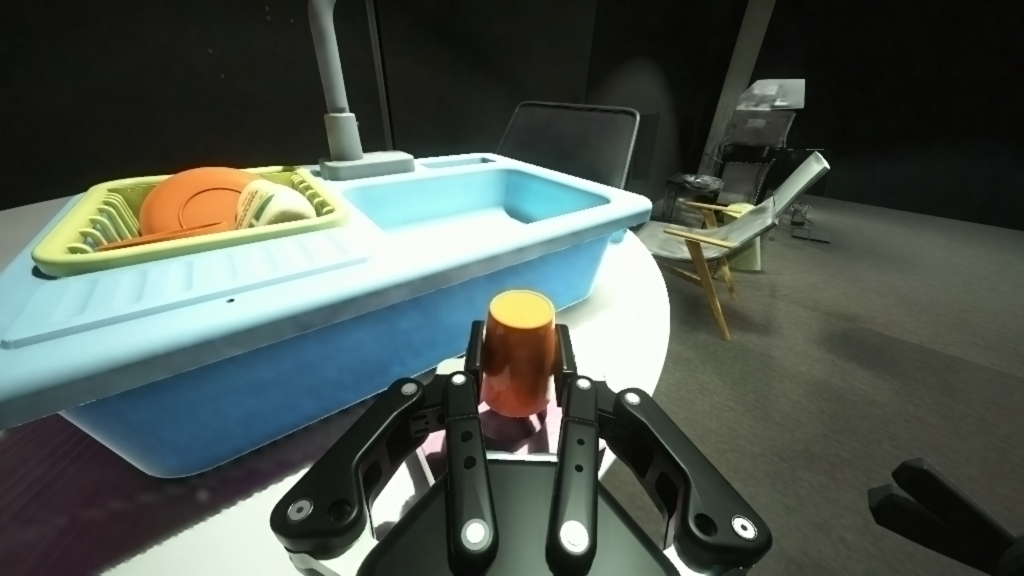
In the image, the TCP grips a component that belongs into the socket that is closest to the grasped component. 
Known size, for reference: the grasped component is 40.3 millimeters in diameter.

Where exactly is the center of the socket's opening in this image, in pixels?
[508, 406]

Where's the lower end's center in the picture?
[516, 386]

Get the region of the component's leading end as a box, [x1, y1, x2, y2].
[479, 360, 553, 417]

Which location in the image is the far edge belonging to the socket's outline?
[510, 378]

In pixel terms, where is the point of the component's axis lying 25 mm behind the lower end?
[518, 352]

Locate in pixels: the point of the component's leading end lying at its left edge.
[479, 384]

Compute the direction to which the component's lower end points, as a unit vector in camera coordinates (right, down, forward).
[-0.04, 0.85, 0.53]

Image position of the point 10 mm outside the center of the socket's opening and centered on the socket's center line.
[509, 394]

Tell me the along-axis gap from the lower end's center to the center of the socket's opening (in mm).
16.8

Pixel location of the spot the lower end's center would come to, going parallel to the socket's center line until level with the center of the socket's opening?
[515, 407]

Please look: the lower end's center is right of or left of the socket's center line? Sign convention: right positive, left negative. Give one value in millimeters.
3.8
